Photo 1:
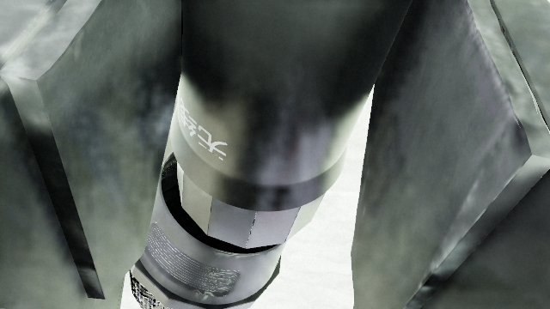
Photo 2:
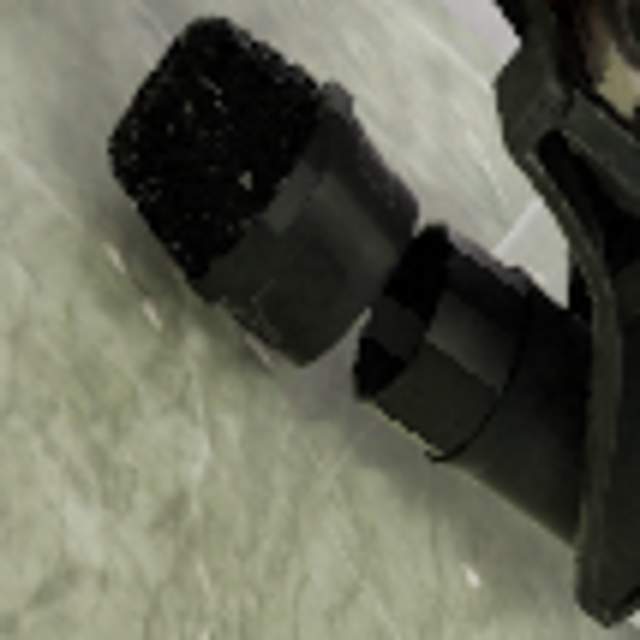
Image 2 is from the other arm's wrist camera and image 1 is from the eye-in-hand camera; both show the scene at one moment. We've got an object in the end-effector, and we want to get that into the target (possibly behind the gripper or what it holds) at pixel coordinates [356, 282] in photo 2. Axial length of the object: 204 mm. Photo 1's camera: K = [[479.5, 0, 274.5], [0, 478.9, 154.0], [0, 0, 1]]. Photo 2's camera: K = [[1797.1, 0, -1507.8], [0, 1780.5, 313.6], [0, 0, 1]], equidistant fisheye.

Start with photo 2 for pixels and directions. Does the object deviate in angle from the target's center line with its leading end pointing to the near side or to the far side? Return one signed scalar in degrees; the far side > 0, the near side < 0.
-8

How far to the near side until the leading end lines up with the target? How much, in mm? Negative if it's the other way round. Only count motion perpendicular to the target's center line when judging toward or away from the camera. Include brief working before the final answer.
Photo 2: leading end at (399, 311), target at (356, 282)
Photo 1: leading end at (249, 183), target at (231, 191)
Let g be the gap along the axis, d the offset away from photo 2's camera, and s the offset downward in photo 2
s ≈ -2.5 mm
In photo 2 it looks 10.5 mm out along the axis: 0.98 g - 0.22 d = 10.5
In photo 1 it looks 3.1 mm across the axis (right is positive): -0.98 d + 0.19 s = 3.1
Solving: g = 9.9 mm, d = -3.6 mm
Final answer: -3.6
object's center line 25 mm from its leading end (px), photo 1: (263, 123)
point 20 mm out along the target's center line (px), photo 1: (256, 146)
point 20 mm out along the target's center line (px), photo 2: (421, 354)
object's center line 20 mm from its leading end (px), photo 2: (473, 361)
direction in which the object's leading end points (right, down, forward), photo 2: [-0.72, -0.45, 0.53]
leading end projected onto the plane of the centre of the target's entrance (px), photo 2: (366, 275)
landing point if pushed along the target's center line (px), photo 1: (237, 204)
